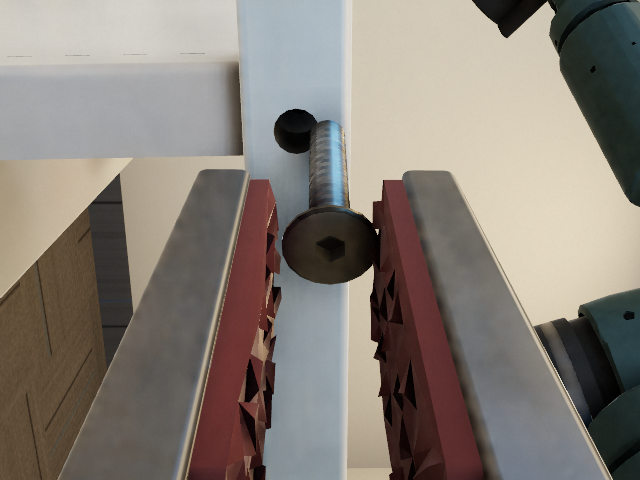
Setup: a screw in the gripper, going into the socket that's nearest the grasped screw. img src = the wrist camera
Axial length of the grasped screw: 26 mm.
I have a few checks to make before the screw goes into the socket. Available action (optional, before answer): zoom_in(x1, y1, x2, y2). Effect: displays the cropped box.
zoom_in(180, 40, 420, 280)
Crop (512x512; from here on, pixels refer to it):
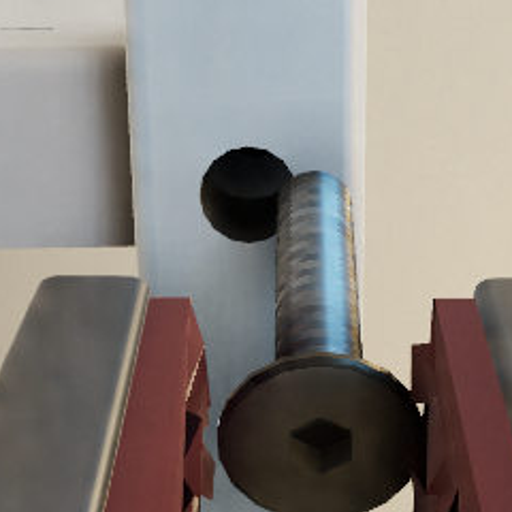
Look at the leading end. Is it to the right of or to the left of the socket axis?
right
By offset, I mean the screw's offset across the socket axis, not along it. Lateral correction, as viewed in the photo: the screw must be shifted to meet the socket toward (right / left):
Left
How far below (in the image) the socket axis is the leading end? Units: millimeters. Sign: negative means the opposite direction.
-0.3
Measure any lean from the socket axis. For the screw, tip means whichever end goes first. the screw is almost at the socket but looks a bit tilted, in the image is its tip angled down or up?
its tip is angled up.
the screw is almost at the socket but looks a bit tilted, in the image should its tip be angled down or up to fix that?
its tip should be angled down.
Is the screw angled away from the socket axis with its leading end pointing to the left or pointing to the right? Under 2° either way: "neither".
neither
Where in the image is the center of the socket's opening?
[248, 195]
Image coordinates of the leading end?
[314, 200]
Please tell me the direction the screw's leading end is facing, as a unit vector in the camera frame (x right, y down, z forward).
[0.00, -0.60, 0.80]
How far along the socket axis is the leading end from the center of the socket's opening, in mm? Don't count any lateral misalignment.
Hard to tell when looking along the axis: roughly 0 to 10 mm. A side view would help.
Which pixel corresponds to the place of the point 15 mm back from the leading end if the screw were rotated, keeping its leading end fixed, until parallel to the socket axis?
[323, 268]
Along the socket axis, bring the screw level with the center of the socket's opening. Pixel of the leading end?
[313, 190]
